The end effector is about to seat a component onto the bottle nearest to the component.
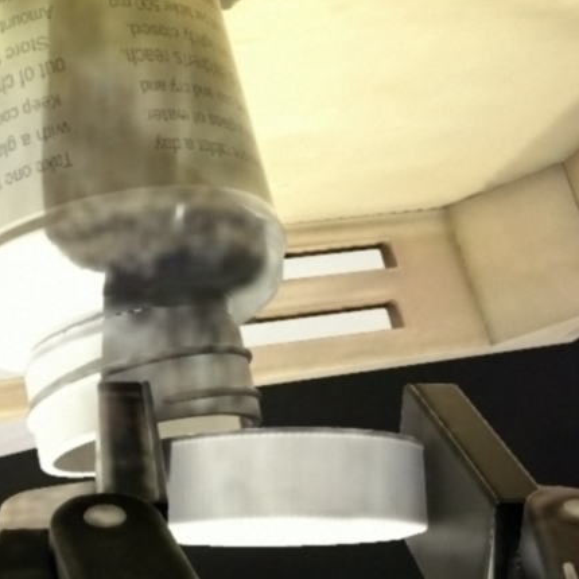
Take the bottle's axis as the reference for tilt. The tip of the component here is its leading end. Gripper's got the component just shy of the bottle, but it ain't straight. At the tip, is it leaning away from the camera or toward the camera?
Toward
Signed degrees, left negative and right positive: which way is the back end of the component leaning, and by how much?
-12°
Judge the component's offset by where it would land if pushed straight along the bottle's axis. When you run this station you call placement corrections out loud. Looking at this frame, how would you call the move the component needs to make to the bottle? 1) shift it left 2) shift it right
1
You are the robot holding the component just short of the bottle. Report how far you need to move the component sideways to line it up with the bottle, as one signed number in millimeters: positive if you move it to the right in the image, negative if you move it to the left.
-17.5 mm
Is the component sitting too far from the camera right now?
No
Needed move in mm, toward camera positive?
-17.1 mm
